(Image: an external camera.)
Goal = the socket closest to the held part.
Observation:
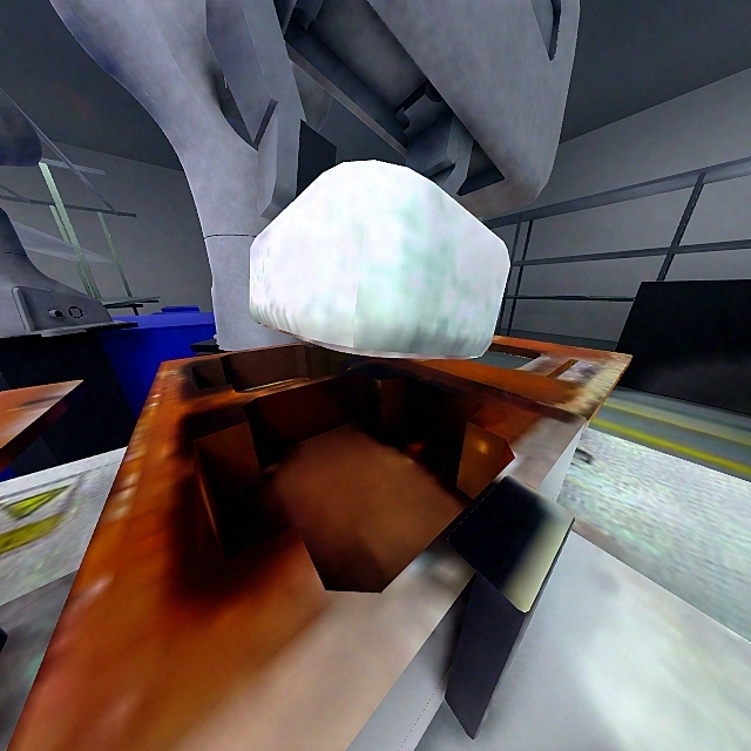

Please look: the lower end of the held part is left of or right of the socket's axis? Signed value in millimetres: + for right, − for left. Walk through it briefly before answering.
Leading end at (353, 340), socket at (356, 420)
Gap along the axis ≈ 26.9 mm
Pushed straight in, it lands at (355, 407)
Its miss has a component of 0.3 px left
Scale that way ≈ 2.67 px/mm
Offset = 0.3 / 2.67 = 0.1 mm
=> -0.1
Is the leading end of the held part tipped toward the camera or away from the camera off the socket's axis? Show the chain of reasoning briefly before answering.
If it were straight, the held part would be seen about 78° from end-on
It's seen about 86° from end-on
Its rear end leans 86 - 78 = 8° away from the camera, so its leading end points toward the camera
=> Toward
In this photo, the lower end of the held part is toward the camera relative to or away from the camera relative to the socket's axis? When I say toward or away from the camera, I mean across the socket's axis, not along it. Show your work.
Leading end at (353, 340), socket at (356, 420)
Gap along the axis ≈ 26.9 mm
Pushed straight in, it lands at (355, 407)
Its miss has a component of 13.1 px away from the camera
Scale that way ≈ 1.36 px/mm
Offset = 13.1 / 1.36 = 9.6 mm
=> Away
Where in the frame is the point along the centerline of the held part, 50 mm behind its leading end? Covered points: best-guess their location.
(371, 176)
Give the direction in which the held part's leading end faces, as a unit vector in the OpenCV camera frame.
[-0.13, 0.97, 0.21]
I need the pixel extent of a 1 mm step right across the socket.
2.8
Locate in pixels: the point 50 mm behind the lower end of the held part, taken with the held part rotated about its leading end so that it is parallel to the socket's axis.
(346, 159)
